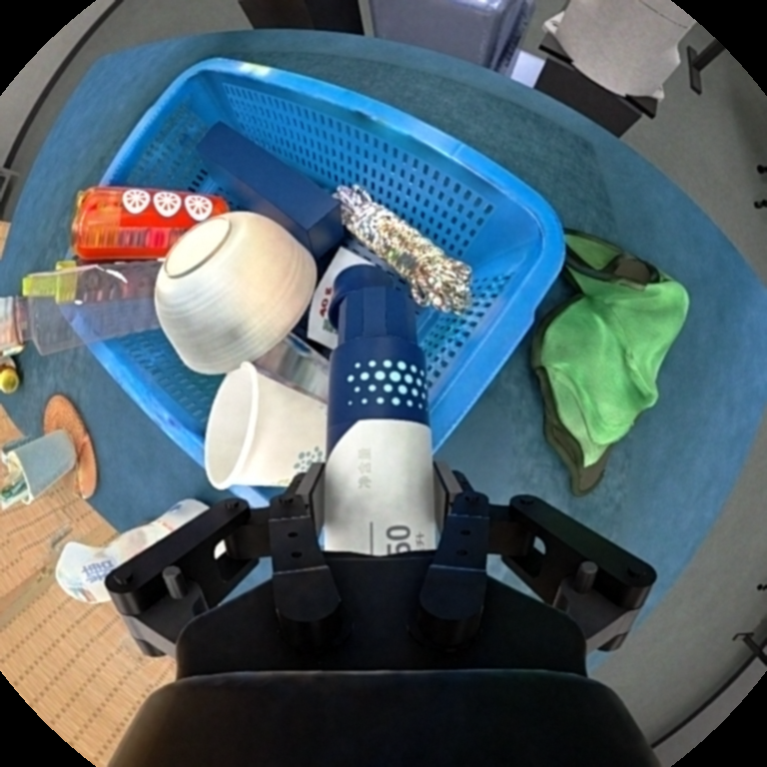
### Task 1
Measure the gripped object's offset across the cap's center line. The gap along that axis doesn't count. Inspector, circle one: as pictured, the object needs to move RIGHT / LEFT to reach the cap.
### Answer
Left

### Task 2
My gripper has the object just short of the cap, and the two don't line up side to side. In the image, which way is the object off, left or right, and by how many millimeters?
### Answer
Right, 9.5 mm

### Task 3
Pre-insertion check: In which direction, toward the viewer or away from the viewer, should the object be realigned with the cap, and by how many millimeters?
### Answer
Away from the viewer, 37.0 mm

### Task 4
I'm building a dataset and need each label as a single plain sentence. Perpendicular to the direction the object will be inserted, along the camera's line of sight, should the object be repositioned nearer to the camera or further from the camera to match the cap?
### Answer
It should be repositioned further from the camera.

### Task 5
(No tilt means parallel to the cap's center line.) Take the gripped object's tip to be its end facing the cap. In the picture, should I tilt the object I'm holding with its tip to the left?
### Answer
No

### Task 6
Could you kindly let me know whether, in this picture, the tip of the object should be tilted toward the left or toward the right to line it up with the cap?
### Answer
The tip should be tilted toward the right.

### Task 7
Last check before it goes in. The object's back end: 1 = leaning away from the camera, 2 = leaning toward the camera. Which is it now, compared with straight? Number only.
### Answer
1
